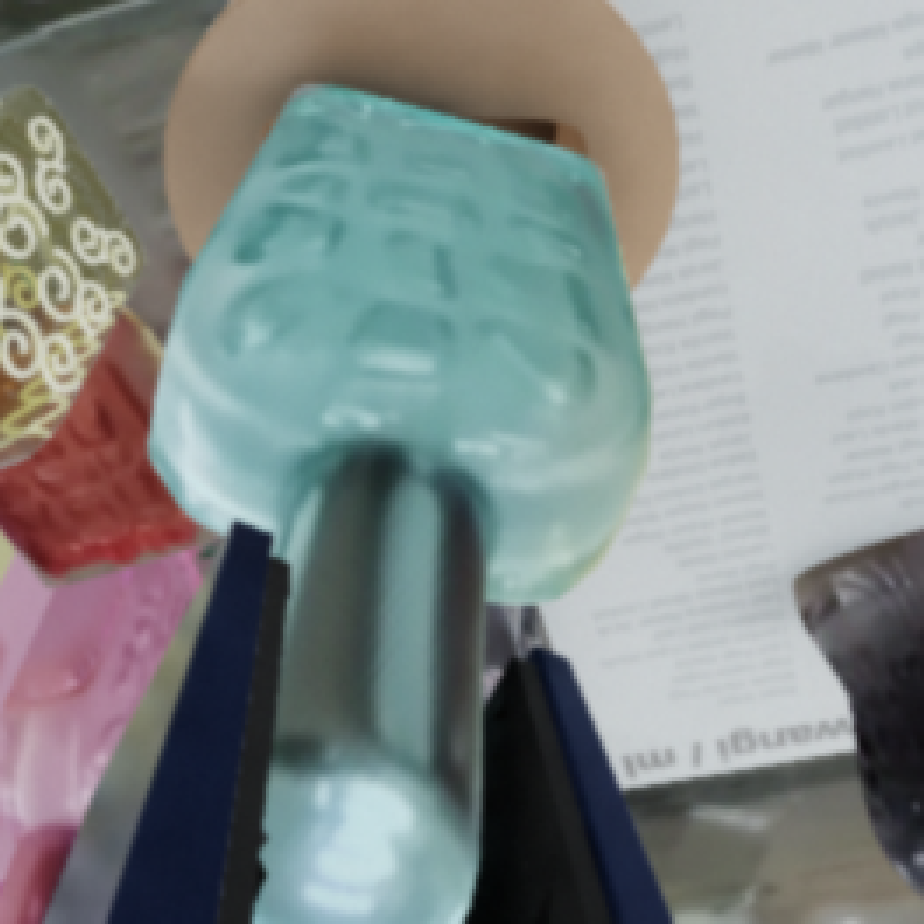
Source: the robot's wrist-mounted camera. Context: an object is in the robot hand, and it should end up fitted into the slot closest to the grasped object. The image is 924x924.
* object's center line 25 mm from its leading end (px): (425, 251)
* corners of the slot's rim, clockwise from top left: (257, 110), (591, 120), (576, 257), (265, 249)
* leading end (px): (436, 178)

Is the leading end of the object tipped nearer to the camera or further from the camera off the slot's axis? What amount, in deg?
1° further
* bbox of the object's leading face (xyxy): [269, 70, 611, 277]
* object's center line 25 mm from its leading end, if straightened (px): (436, 254)

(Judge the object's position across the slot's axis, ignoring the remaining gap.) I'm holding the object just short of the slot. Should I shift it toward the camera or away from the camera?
I should shift it away from the camera.

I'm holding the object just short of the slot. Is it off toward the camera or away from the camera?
It's off toward the camera.

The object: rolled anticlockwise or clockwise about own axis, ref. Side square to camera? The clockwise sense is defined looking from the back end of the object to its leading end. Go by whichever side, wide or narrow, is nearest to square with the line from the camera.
clockwise
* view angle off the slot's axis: 30°

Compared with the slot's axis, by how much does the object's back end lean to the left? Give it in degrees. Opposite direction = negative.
4

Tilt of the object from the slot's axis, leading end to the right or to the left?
right
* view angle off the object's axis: 29°

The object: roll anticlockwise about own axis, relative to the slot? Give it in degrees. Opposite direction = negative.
-14

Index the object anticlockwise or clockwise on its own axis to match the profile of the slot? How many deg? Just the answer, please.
14° anticlockwise
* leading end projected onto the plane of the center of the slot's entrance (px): (436, 164)
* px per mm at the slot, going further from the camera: 4.5
